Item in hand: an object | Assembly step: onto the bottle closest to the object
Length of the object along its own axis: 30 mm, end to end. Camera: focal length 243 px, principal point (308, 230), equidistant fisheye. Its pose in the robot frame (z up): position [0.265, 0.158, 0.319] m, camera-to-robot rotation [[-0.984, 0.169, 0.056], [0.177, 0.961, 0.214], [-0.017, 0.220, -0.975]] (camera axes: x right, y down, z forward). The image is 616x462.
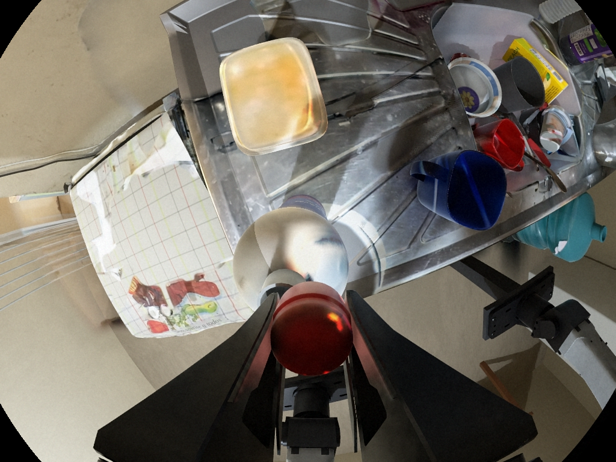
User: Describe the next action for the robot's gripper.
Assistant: Tilt the object's tail end 14° farther from the camera, pivoting on its leading end. Move the object 12.8 mm left and 1.6 mm farther from the camera. Then guide it straight on.
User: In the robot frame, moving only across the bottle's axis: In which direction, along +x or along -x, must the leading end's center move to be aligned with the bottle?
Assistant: +x
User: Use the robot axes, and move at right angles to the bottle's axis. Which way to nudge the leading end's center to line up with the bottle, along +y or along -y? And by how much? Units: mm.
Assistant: 2.3 mm -y
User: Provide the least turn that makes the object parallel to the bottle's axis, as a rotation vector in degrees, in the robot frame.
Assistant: [-13, 3, 0]
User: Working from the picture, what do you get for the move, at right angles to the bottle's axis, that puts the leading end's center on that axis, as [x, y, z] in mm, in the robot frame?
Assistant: [12.7, -2.3, 0.0]
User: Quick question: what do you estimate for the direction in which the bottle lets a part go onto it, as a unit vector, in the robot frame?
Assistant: [0.00, 0.00, -1.00]
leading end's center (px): (311, 313)
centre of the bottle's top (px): (282, 305)
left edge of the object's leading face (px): (277, 309)
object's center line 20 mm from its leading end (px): (311, 331)
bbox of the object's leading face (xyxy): [277, 280, 345, 343]
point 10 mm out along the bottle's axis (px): (279, 318)
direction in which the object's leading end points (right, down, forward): [0.01, 0.02, 1.00]
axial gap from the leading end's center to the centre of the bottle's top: 5.8 mm
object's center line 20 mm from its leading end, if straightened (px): (311, 343)
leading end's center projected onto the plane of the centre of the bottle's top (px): (311, 306)
